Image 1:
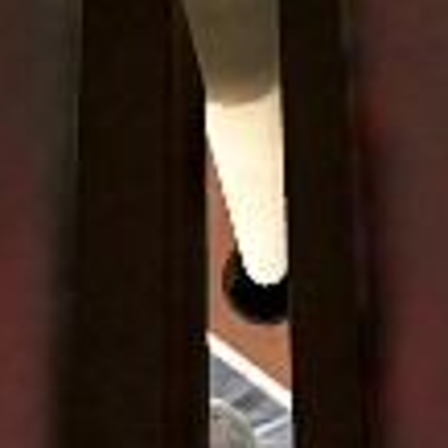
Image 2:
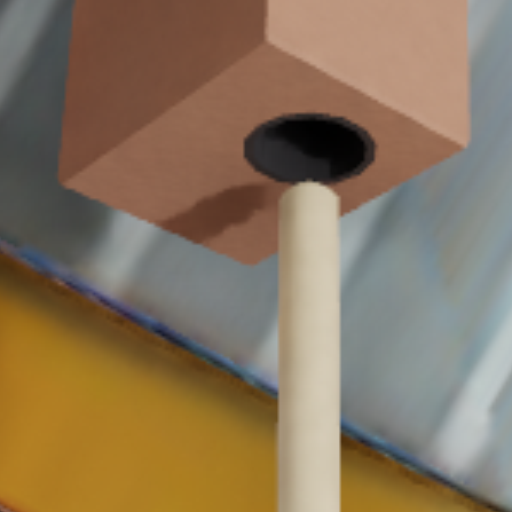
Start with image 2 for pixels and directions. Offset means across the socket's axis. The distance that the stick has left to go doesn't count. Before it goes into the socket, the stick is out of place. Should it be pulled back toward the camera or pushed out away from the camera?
Pulled back
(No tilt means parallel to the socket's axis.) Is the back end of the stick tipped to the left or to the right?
right
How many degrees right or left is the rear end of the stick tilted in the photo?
2° right.
